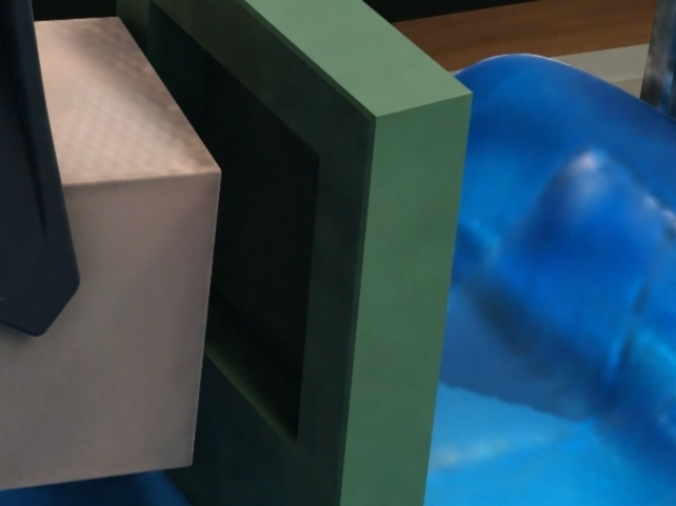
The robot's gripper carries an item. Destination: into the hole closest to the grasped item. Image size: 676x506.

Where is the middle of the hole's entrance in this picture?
[221, 223]
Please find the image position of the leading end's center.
[155, 237]
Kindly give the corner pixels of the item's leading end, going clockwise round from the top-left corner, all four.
[119, 13], [222, 169], [192, 467], [98, 294]
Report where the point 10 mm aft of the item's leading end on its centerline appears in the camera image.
[101, 242]
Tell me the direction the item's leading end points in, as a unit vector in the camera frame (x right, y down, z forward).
[0.93, -0.10, 0.36]
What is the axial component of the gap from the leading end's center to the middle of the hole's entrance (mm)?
7.6 mm
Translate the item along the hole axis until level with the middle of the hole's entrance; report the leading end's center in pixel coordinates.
[192, 227]
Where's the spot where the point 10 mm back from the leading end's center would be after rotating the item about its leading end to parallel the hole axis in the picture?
[105, 250]
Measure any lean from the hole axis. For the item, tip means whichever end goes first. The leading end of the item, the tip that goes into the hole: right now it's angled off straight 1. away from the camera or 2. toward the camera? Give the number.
2
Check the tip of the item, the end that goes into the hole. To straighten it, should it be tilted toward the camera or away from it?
Away from it
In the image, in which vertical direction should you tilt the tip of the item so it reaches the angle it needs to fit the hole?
Up
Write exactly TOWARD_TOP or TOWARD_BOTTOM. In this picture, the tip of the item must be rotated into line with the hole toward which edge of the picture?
TOWARD_TOP
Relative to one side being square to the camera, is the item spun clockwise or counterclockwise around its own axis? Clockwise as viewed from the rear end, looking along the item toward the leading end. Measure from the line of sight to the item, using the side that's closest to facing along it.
clockwise
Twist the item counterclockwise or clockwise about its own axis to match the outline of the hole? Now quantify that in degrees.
clockwise, 1°
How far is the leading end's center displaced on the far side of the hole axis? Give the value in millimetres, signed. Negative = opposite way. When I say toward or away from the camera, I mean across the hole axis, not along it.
12.2
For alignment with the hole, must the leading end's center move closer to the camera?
yes
